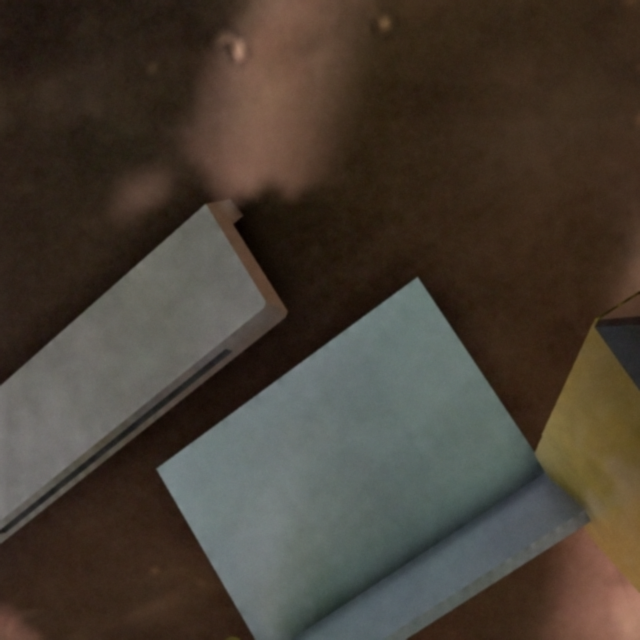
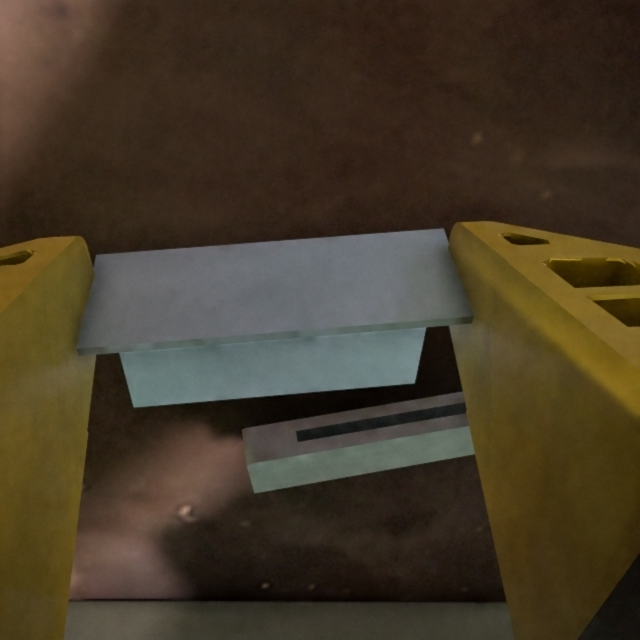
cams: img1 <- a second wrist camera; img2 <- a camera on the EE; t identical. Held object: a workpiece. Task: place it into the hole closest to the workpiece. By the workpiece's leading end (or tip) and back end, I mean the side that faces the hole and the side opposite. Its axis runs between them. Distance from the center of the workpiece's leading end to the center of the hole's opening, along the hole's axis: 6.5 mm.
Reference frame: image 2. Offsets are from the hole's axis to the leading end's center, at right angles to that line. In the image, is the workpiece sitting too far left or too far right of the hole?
Left
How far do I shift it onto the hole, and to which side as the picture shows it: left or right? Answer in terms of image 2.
32.2 mm to the right
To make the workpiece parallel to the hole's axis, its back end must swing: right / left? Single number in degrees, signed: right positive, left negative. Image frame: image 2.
5
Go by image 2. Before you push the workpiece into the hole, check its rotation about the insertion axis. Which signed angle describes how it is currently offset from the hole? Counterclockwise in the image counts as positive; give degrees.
-5°
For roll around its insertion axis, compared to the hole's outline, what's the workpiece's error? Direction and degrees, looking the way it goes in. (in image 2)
Clockwise 5°
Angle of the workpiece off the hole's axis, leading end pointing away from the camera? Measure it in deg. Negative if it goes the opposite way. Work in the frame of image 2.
-15
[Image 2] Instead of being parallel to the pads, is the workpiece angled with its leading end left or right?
right
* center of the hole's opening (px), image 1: (107, 447)
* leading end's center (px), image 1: (282, 376)
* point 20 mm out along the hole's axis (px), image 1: (152, 555)
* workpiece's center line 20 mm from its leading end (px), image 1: (352, 475)
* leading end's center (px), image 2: (275, 392)
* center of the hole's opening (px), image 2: (434, 413)
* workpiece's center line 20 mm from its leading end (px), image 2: (267, 322)
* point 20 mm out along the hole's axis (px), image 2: (451, 373)
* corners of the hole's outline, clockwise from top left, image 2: (295, 431), (564, 385), (568, 395), (297, 442)
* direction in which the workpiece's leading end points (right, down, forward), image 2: [0.02, 0.70, 0.72]
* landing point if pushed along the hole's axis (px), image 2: (277, 404)
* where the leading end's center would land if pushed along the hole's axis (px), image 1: (265, 345)
